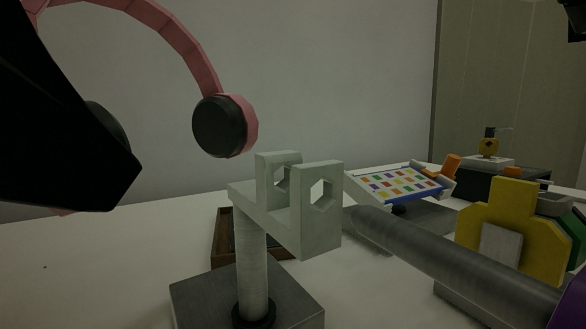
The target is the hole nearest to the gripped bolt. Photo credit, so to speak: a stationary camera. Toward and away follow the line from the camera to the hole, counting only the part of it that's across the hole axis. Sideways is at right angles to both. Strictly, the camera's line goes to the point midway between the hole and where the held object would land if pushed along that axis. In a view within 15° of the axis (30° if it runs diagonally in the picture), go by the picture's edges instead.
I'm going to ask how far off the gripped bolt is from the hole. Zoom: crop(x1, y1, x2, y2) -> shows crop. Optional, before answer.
crop(260, 49, 540, 329)
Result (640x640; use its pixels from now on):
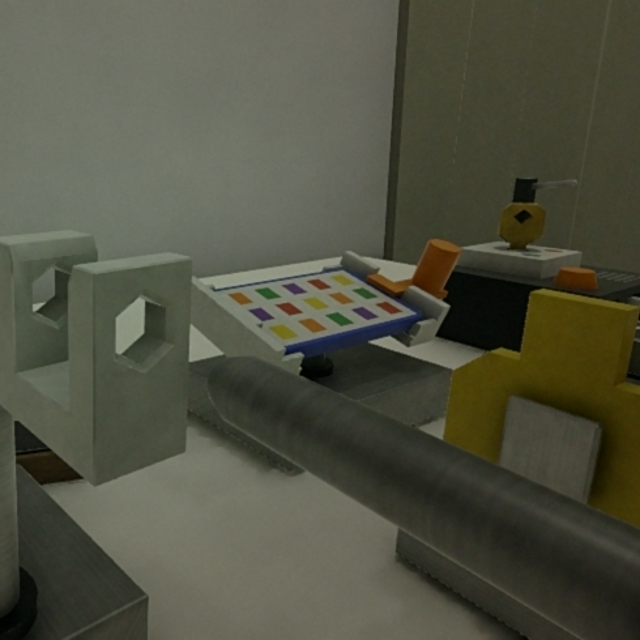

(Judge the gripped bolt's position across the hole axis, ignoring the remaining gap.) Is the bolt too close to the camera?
Yes.

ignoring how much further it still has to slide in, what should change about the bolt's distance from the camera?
make it farther

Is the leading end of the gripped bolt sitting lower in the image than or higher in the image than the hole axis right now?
Lower

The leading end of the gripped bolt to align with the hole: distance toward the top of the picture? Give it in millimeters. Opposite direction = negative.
2

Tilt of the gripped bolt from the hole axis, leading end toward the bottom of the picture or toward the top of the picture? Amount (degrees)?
Up, 3°

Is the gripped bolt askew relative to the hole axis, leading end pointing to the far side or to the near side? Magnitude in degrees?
Far side, 1°
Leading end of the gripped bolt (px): (224, 379)
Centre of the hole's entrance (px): (145, 332)
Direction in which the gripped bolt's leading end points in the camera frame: [-0.50, -0.21, 0.84]
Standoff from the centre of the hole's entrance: 18 mm
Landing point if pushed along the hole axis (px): (127, 336)
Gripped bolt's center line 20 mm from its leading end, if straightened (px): (399, 458)
